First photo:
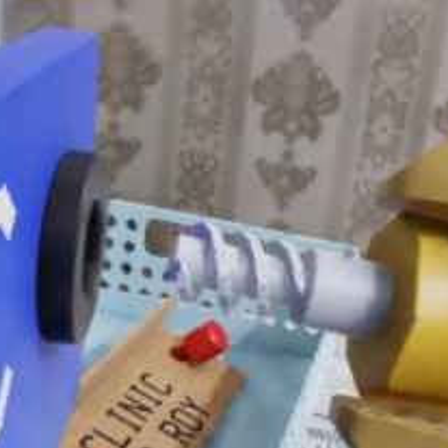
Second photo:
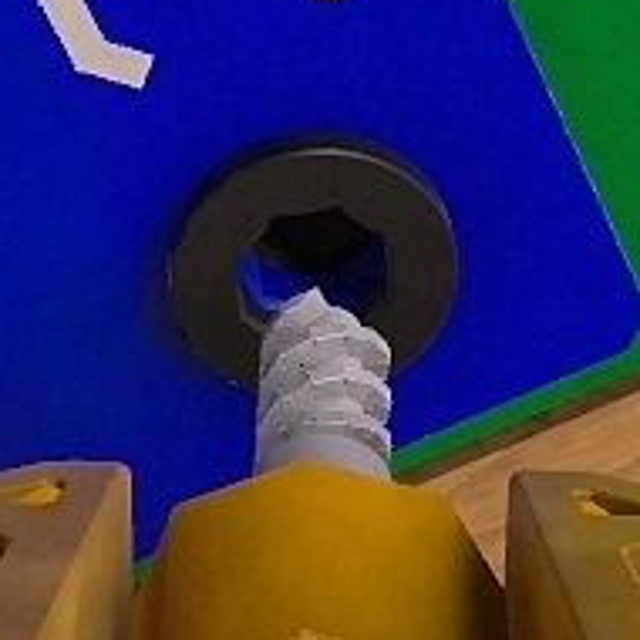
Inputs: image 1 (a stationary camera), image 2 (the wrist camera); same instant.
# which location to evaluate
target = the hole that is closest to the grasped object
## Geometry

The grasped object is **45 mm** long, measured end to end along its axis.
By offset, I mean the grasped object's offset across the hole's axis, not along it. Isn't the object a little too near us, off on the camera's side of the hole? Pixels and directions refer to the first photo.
Yes
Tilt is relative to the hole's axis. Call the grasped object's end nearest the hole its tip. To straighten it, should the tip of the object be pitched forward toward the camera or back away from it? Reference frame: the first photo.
The tip should be pitched back away from the camera.
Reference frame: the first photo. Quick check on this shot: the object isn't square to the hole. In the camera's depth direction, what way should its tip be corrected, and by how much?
Away from the camera, 8°
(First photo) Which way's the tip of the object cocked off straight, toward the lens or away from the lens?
Toward
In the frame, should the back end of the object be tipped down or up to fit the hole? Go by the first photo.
up
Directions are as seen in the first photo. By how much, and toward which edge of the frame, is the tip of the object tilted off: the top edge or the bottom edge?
7° toward the top edge
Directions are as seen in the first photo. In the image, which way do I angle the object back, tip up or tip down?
Tip down
